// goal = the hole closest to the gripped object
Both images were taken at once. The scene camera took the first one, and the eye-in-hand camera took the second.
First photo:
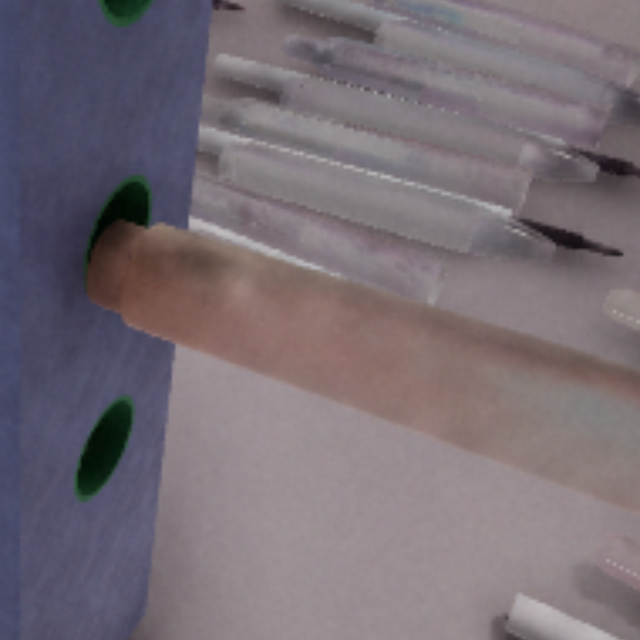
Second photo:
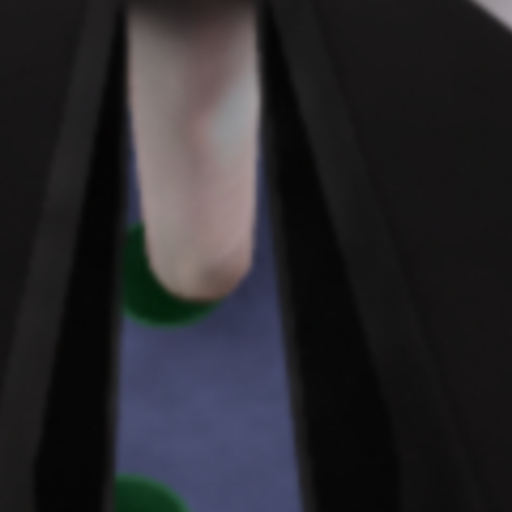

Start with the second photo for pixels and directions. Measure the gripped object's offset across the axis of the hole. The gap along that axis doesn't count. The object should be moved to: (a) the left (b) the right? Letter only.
a
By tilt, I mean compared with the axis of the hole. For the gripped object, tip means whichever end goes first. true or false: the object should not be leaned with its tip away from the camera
true
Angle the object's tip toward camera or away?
toward
